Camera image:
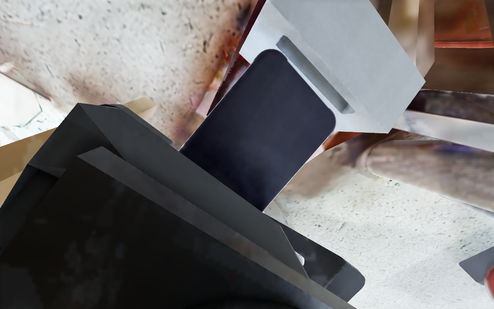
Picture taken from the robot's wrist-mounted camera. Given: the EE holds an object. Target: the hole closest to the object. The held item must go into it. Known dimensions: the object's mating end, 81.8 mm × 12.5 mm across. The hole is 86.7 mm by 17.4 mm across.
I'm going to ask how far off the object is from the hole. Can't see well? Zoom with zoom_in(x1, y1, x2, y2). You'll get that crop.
zoom_in(120, 0, 410, 290)
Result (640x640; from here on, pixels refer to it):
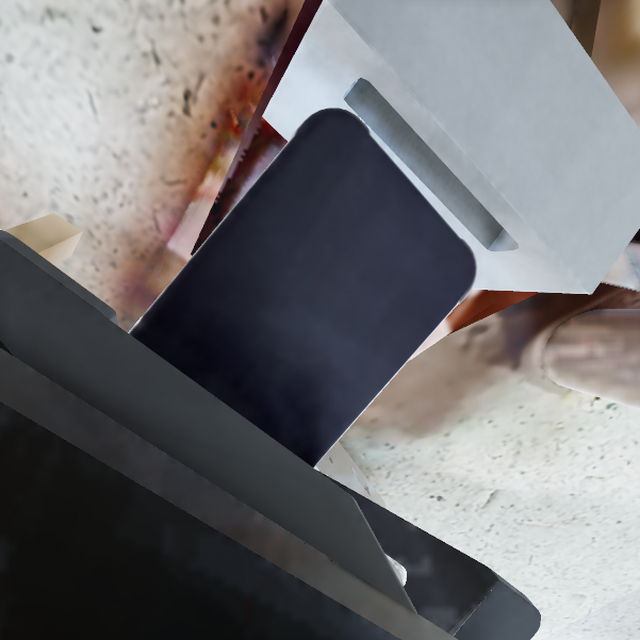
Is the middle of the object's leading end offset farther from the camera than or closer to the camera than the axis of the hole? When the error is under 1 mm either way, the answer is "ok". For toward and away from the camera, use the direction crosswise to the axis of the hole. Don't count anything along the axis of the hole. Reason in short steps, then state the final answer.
Leading end at (412, 188), hole at (434, 175)
Gap along the axis ≈ 14.9 mm
Pushed straight in, it lands at (438, 153)
Its miss has a component of 20.5 px closer to the camera
Scale that way ≈ 1.72 px/mm
Offset = 20.5 / 1.72 = 11.9 mm
Answer: closer
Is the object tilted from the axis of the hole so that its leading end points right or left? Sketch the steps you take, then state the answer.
Leading end at (412, 188)
50 mm back along its center line: (315, 300)
If it were straight, that would be at (324, 306)
The difference has a component of 11.2 px left
At about 2.95 px/mm, that's 11.2 / 2.95 = 3.8 mm
Its tail end leans asin(3.8 / 50) = 4° that way, so its leading end points right
Answer: right
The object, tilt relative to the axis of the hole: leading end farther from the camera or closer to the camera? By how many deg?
closer, 3 degrees
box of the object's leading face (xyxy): [338, 103, 481, 256]
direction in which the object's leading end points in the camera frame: [0.65, -0.76, -0.04]
